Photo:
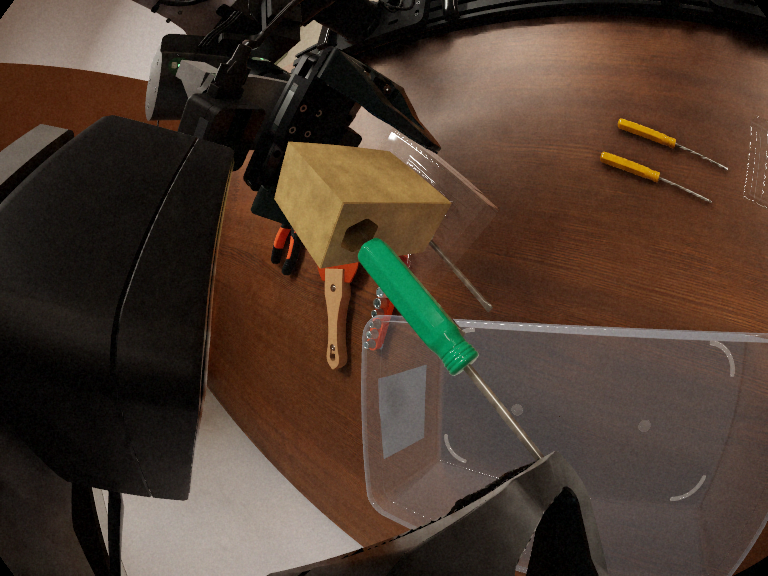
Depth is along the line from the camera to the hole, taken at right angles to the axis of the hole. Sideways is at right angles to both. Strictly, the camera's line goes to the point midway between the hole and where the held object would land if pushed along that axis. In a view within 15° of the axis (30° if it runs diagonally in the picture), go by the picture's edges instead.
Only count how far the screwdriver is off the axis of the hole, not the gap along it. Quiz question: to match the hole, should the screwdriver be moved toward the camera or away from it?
Away from it

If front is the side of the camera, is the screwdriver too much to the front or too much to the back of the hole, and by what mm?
Too much to the front, 1.8 mm.

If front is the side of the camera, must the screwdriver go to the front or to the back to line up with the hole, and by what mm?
To the back, 1.8 mm.
